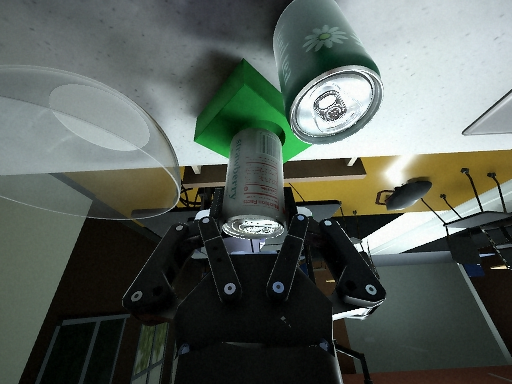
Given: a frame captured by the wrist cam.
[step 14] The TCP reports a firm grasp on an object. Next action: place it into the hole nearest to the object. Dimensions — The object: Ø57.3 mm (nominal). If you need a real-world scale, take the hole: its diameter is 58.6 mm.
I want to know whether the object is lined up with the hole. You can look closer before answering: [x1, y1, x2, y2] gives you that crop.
[190, 130, 350, 290]
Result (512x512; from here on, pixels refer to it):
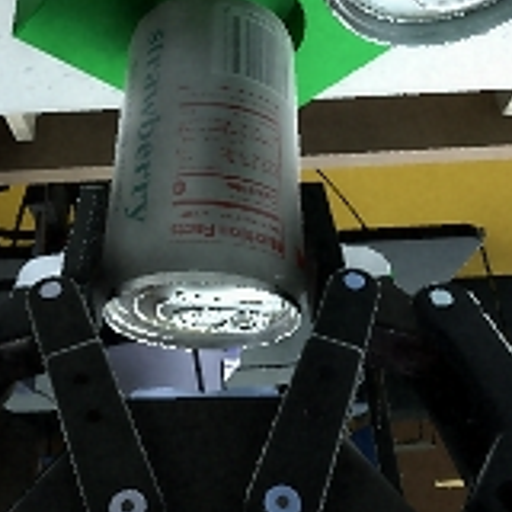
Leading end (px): (211, 39)
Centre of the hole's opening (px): (224, 34)
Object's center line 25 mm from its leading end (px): (209, 94)
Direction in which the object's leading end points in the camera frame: [0.03, -0.86, 0.51]
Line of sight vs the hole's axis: 46°
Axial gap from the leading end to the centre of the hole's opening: 3.6 mm
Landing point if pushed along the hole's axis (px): (211, 32)
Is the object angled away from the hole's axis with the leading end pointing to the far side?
Yes
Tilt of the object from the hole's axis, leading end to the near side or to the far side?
Far side
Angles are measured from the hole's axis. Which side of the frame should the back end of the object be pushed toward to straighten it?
Right
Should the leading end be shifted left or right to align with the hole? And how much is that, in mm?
4.7 mm right
